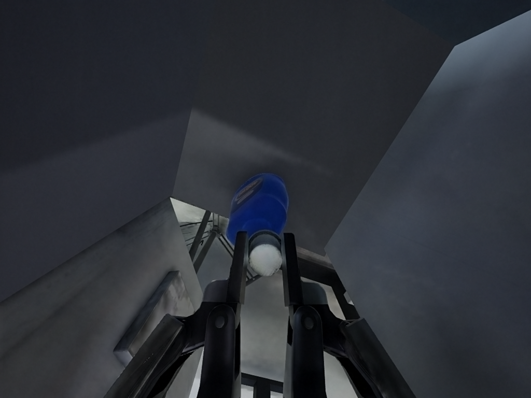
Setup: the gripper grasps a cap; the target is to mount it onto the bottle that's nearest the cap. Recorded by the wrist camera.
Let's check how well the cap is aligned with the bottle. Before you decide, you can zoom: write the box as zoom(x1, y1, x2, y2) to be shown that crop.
zoom(210, 200, 310, 300)
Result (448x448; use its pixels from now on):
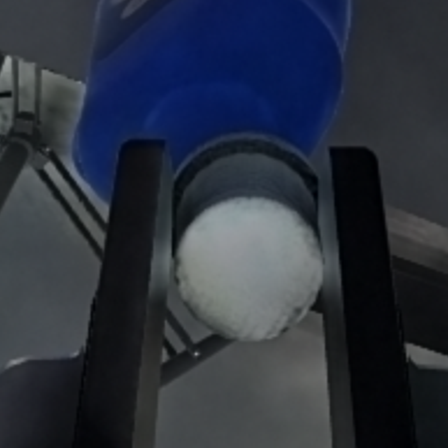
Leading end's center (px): (246, 206)
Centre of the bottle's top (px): (192, 175)
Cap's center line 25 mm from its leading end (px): (249, 270)
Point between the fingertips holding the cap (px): (246, 172)
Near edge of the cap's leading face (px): (251, 128)
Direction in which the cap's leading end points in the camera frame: [-0.02, -0.04, 1.00]
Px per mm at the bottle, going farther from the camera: 4.9
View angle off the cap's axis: 18°
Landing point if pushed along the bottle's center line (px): (246, 175)
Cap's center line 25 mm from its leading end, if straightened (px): (245, 325)
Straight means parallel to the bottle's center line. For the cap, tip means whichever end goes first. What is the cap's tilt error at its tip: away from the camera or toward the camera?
The tip is off by 18° away from the camera.
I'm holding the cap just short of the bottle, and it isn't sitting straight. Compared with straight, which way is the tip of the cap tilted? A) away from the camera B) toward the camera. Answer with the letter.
A
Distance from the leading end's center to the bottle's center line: 9.4 mm
